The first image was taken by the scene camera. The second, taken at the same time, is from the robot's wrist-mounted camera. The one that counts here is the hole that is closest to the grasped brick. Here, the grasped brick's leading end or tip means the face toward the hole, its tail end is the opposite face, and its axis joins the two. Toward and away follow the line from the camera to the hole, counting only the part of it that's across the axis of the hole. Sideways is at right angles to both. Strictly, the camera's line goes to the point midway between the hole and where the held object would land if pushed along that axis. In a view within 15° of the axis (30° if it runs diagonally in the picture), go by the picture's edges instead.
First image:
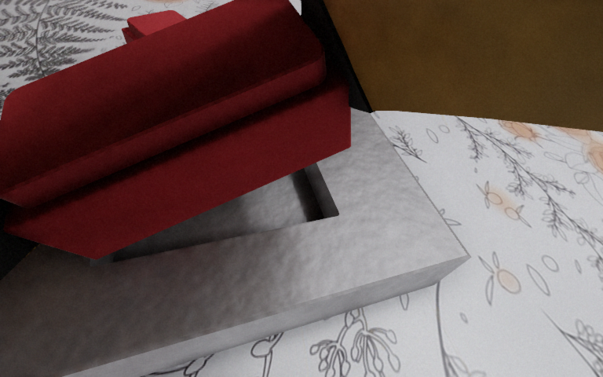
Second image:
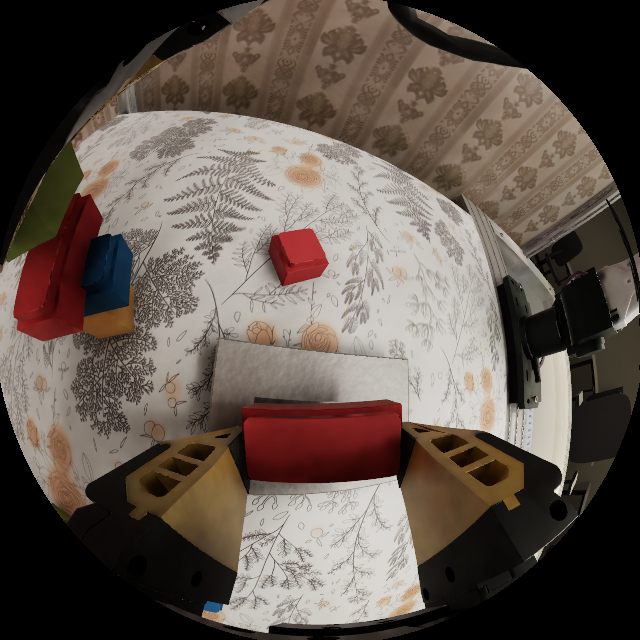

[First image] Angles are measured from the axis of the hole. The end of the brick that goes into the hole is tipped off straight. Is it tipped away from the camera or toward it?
away

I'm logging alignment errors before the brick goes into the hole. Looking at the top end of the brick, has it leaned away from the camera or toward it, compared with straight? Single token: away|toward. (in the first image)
toward

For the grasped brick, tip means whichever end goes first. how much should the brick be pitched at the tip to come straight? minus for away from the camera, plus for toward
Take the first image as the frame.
+6°

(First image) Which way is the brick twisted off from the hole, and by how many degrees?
Counterclockwise, 5°

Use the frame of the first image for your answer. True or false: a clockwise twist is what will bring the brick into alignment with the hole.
True

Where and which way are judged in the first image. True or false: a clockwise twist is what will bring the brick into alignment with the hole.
True

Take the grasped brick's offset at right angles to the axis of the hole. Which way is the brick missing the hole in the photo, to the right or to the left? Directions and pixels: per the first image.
It's missing it to the left.

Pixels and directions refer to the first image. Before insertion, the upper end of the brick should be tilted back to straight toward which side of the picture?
Right

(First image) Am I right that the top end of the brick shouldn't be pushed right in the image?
No

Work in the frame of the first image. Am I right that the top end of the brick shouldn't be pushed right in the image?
No
